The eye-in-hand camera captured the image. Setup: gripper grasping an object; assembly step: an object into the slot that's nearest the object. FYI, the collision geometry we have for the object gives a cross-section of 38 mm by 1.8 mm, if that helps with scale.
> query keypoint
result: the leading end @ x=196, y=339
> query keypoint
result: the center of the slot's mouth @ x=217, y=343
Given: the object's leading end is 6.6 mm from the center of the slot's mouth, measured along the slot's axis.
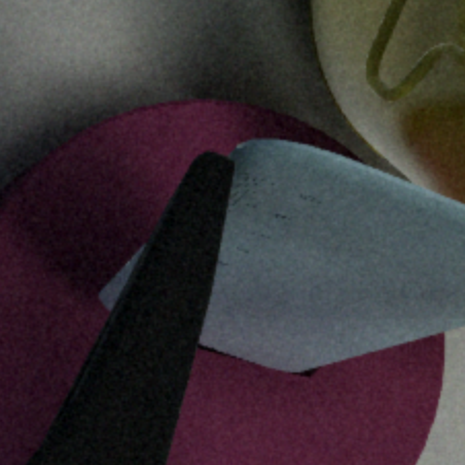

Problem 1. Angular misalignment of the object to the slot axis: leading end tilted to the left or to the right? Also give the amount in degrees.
Right, 1 degree
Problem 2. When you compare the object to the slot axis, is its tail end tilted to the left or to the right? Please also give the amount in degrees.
Left, 1 degree
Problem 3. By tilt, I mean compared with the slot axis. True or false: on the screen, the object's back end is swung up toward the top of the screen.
True
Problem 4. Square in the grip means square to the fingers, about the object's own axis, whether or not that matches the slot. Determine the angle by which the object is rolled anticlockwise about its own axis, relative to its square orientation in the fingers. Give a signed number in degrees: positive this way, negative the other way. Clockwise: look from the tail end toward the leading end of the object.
-2
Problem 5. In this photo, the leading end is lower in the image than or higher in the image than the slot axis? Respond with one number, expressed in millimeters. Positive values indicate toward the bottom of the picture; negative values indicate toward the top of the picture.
-0.4
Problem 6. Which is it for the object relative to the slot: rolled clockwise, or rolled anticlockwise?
Clockwise
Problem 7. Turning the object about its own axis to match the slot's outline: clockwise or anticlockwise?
Anticlockwise
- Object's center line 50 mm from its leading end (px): x=264, y=304
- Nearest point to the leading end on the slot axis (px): x=225, y=341
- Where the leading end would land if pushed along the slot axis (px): x=188, y=340
